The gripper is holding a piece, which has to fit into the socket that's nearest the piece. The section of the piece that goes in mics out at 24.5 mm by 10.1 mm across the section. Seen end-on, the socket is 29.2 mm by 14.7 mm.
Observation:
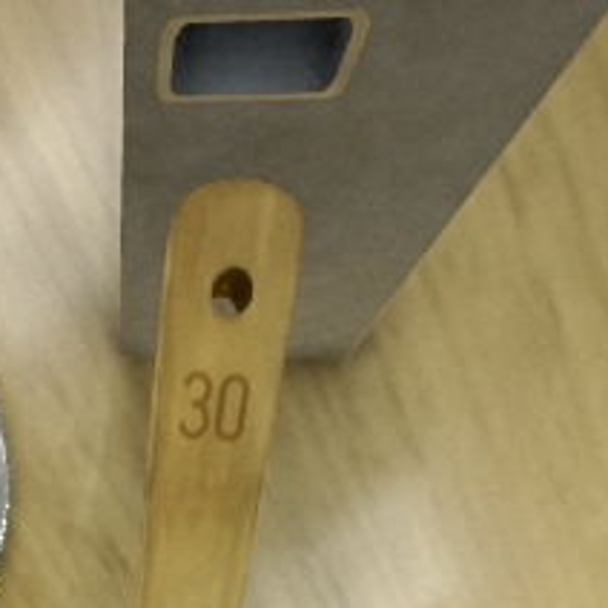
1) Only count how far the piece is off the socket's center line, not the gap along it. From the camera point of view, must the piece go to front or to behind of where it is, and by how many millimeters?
To front, 1.7 mm
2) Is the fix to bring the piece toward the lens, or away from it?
Toward the lens, 1.7 mm.
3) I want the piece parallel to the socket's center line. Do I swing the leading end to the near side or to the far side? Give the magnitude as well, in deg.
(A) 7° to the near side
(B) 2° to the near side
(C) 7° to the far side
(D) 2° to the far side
B
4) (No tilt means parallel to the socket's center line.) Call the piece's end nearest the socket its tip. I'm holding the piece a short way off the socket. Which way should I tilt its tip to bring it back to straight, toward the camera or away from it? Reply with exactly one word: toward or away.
toward
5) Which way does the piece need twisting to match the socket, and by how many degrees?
Counterclockwise, 7°
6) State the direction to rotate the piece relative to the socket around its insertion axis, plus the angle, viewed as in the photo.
counterclockwise, 7°
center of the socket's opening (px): (256, 59)
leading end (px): (239, 191)
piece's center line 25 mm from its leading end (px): (217, 357)
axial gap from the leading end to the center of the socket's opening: 16.2 mm
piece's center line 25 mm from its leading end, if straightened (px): (217, 359)
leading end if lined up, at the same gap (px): (240, 185)
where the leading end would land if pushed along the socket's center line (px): (256, 67)
